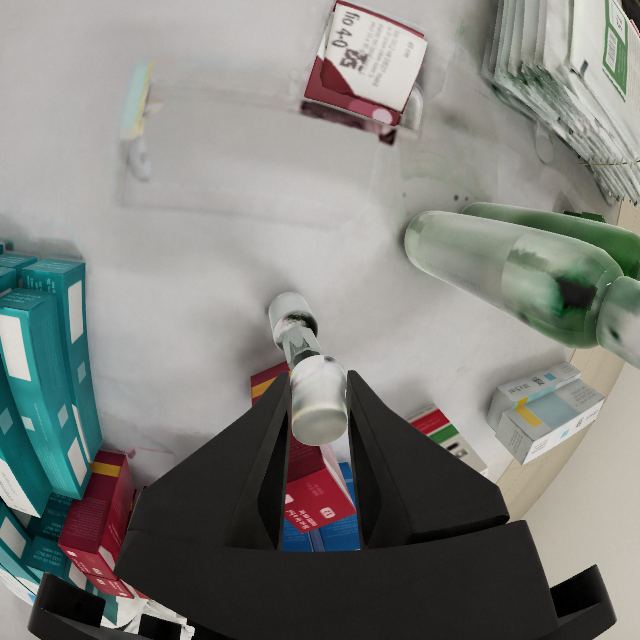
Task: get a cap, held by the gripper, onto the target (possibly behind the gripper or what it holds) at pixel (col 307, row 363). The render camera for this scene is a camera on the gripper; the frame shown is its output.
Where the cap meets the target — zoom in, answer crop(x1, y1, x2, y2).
crop(240, 280, 410, 450)
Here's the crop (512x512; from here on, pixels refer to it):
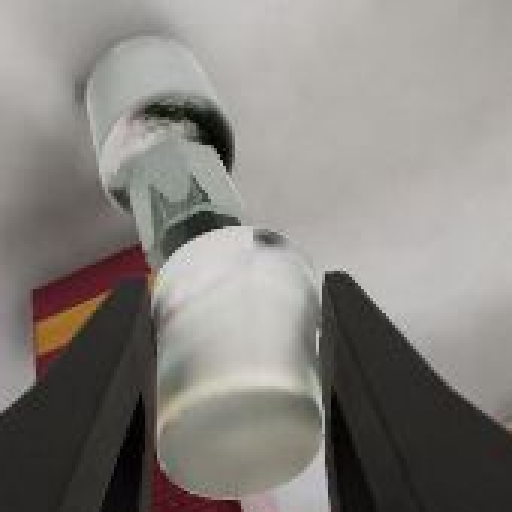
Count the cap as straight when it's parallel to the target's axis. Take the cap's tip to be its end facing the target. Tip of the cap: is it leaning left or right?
Right.
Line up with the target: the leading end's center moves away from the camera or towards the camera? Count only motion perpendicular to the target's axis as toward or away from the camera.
Away
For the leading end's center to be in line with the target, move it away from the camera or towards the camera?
Away
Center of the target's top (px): (204, 252)
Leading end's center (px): (233, 291)
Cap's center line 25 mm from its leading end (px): (238, 418)
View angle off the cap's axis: 34°
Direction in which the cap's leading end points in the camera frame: [-0.03, -0.40, 0.92]
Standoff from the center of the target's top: 16.8 mm
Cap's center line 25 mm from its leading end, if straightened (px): (282, 411)
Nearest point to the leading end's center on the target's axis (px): (227, 315)
